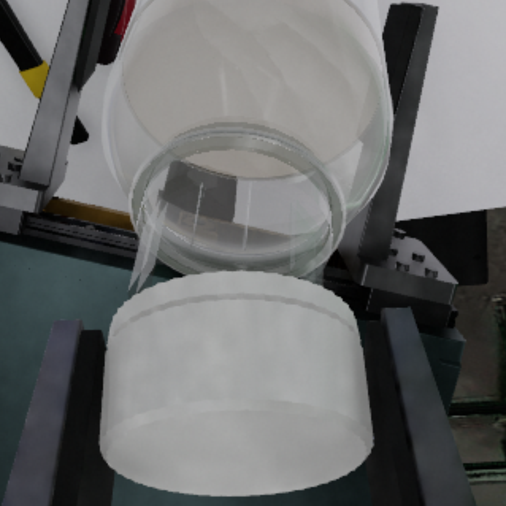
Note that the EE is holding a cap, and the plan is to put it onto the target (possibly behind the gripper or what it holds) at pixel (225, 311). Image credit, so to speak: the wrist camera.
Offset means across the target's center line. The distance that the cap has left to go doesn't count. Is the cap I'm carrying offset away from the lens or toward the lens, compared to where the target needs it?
It's offset toward the lens.

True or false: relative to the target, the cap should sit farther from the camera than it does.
True

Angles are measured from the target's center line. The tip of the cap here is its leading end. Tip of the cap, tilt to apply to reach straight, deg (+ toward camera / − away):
-10°

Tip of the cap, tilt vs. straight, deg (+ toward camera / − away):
10°

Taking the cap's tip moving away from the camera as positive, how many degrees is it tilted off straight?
-10°

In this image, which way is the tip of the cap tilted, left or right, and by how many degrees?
Left, 7 degrees

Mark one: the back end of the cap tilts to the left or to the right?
right

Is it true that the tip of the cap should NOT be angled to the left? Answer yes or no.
yes

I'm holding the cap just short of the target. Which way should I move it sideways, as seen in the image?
Left.

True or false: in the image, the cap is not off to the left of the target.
True

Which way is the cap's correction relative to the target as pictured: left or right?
Left
